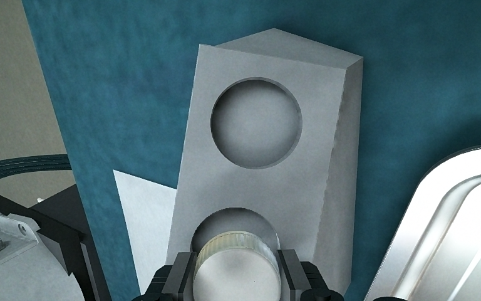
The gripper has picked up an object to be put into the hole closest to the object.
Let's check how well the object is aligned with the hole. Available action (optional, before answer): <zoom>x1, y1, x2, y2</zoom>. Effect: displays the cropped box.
<zoom>170, 141, 330, 301</zoom>
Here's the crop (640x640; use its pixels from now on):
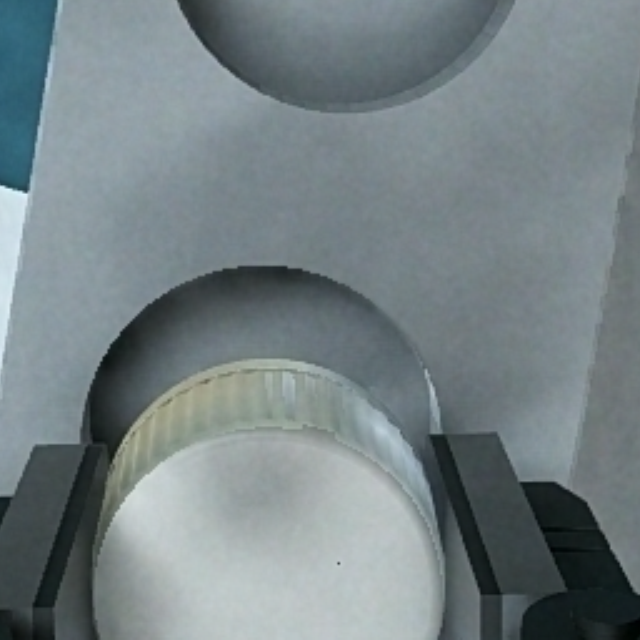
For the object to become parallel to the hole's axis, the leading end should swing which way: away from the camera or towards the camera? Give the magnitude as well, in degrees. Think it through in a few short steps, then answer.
Leading end at (267, 517)
10 mm back along its center line: (267, 564)
If it were straight, that would be at (268, 557)
The difference has a component of 7.1 px away from the camera
At about 10.61 px/mm, that's 7.1 / 10.61 = 0.7 mm
Its tail end leans asin(0.7 / 10) = 4° that way, so its leading end points towards the camera
Final answer: Away, 4°
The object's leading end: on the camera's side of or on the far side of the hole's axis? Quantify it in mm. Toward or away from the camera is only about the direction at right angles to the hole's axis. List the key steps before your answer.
Leading end at (267, 517), hole at (261, 444)
Gap along the axis ≈ 12.3 mm
Pushed straight in, it lands at (265, 475)
Its miss has a component of 30.2 px away from the camera
Scale that way ≈ 9.24 px/mm
Offset = 30.2 / 9.24 = 3.3 mm
Final answer: Far side, 3.3 mm
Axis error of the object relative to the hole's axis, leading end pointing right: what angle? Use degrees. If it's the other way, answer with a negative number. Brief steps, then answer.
Leading end at (267, 517)
10 mm back along its center line: (267, 564)
If it were straight, that would be at (268, 557)
The difference has a component of 1.0 px left
At about 10.81 px/mm, that's 1.0 / 10.81 = 0.1 mm
Its tail end leans asin(0.1 / 10) = 1° that way, so its leading end points right
Final answer: 1
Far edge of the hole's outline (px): (267, 622)
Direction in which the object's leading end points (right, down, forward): [-0.02, -0.13, 0.99]
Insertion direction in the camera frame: [-0.02, -0.06, 1.00]
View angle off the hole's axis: 18°
